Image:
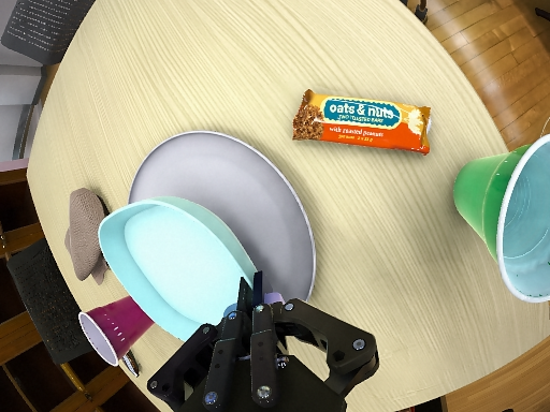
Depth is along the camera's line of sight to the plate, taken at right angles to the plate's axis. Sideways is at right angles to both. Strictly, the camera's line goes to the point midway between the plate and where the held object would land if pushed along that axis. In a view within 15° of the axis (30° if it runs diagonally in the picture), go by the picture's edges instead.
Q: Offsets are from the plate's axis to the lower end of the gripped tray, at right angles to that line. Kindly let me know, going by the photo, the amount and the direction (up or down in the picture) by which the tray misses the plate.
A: Down, 16.2 mm
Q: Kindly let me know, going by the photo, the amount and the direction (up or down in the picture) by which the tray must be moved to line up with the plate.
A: Up, 16.2 mm
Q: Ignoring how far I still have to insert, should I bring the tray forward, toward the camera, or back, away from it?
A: I should bring it back.
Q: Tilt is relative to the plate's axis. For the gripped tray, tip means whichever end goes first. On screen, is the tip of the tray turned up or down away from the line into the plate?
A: up
